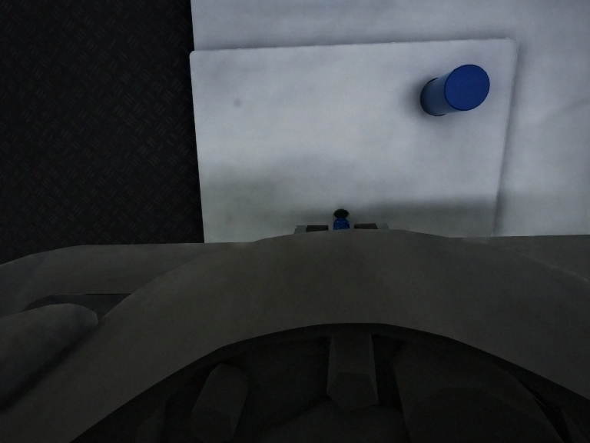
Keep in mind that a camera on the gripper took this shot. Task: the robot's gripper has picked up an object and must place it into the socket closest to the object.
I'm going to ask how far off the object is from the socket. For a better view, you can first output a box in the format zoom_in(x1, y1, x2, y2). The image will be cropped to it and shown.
zoom_in(280, 170, 380, 270)
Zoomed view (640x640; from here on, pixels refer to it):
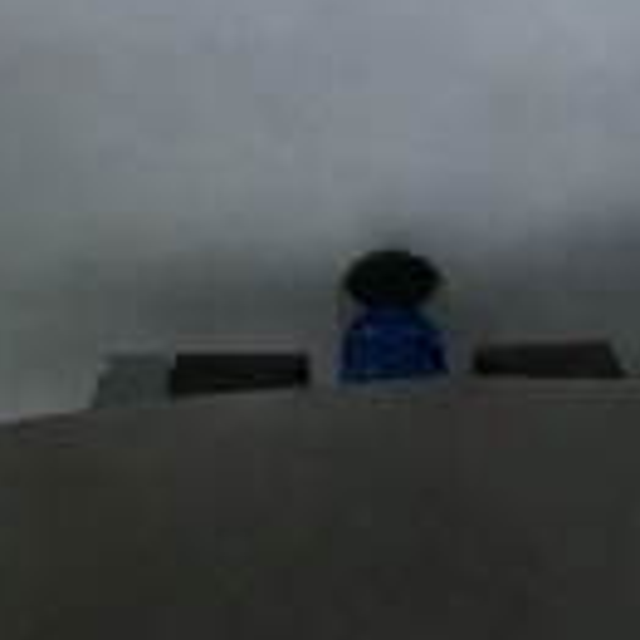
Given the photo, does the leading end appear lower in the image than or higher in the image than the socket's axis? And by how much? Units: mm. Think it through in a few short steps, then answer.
Leading end at [392, 350], socket at [392, 303]
Gap along the axis ≈ 7.8 mm
Pushed straight in, it lands at [391, 325]
Its miss has a component of 21.9 px toward the bottom of the picture
Scale that way ≈ 11.81 px/mm
Offset = 21.9 / 11.81 = 1.9 mm
So: 1.9 mm lower
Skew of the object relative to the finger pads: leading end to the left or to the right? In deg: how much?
1 degree right
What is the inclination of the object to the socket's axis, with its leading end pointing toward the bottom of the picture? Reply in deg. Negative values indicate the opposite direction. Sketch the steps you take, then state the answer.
Leading end at [392, 350]
10 mm back along its center line: [393, 409]
If it were straight, that would be at [393, 386]
The difference has a component of 23.6 px toward the bottom of the picture
At about 12.87 px/mm, that's 23.6 / 12.87 = 1.8 mm
Its rear end leans asin(1.8 / 10) = 10° that way, so its leading end points toward the top of the picture
So: -10
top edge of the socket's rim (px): [394, 250]
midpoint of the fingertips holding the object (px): [392, 444]
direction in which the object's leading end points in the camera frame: [0.11, -0.43, 0.90]
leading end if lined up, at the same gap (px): [393, 327]
